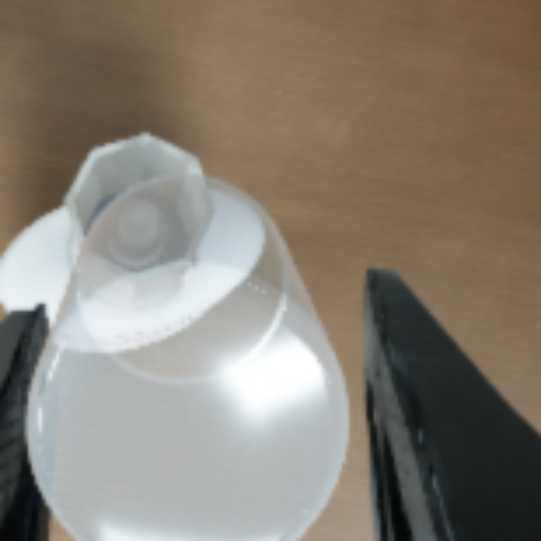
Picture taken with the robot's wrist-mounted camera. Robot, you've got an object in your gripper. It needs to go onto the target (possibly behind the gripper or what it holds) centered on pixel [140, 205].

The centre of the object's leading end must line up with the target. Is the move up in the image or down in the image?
up
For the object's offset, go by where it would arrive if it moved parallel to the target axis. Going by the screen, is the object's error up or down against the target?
The error is down on the screen.
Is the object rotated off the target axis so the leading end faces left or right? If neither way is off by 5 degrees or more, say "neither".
neither
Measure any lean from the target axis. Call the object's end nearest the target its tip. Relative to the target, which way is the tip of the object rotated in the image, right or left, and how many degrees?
Right, 4 degrees
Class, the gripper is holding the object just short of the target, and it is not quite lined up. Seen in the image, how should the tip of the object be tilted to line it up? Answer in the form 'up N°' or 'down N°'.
down 24°
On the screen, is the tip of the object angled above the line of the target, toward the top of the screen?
Yes
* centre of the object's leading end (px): (183, 279)
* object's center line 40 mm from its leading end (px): (187, 398)
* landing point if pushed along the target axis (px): (175, 292)
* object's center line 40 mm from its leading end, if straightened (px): (214, 227)
